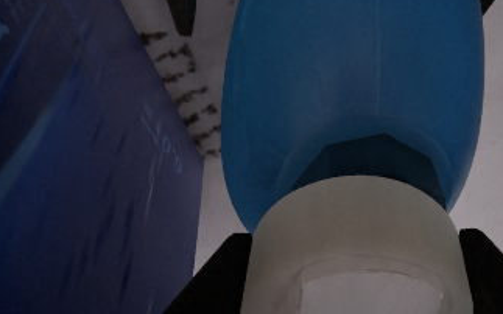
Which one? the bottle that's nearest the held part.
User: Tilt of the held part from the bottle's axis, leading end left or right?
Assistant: Right

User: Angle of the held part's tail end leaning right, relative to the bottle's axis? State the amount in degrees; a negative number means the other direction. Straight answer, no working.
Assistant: -6

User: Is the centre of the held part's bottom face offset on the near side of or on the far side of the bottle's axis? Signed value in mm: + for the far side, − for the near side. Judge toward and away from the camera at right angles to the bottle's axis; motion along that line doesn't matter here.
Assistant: -5.4

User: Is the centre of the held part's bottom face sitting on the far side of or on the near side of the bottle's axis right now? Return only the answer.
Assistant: Near side

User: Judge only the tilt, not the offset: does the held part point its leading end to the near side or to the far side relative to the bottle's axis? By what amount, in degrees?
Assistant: 1° to the near side

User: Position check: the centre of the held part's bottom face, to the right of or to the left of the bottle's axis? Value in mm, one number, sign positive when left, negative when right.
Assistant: 3.6

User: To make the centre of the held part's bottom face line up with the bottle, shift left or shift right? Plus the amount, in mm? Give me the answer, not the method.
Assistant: 3.6 mm right
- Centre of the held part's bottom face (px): (355, 256)
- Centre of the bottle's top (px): (375, 238)
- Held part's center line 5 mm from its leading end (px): (356, 283)
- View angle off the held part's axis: 47°
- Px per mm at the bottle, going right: 6.1
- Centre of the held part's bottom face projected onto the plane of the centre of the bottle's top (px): (349, 217)
